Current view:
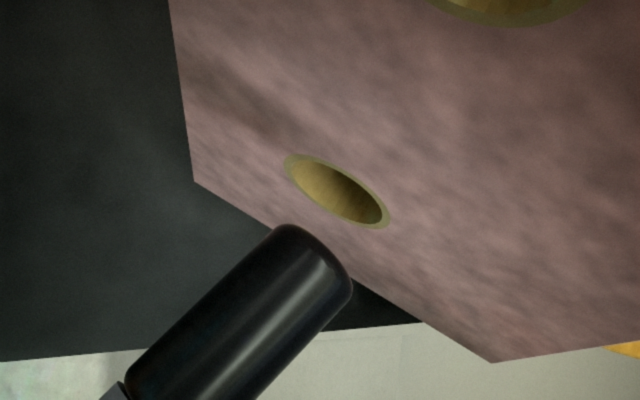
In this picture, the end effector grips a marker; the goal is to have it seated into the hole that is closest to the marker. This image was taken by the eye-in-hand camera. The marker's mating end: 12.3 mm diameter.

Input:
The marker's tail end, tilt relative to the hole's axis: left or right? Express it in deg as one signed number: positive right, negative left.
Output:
-13
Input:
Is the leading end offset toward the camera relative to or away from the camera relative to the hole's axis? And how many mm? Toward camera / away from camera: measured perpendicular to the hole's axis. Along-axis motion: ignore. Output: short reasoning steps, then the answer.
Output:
Leading end at (321, 254), hole at (335, 193)
Gap along the axis ≈ 11.5 mm
Pushed straight in, it lands at (366, 179)
Its miss has a component of 28.1 px toward the camera
Scale that way ≈ 2.84 px/mm
Offset = 28.1 / 2.84 = 9.9 mm
Answer: toward, 9.9 mm
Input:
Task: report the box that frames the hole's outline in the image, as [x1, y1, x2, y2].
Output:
[291, 160, 381, 223]
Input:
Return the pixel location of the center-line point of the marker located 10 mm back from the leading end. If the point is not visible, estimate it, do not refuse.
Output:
(262, 314)
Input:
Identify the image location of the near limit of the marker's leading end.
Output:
(328, 243)
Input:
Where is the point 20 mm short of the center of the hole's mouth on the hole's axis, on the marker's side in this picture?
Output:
(260, 314)
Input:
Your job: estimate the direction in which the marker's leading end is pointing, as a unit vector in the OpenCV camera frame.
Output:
[0.68, -0.66, 0.30]
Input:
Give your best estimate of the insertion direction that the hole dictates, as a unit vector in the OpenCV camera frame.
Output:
[0.50, -0.80, 0.34]
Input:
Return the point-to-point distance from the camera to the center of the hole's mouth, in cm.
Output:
8.8 cm
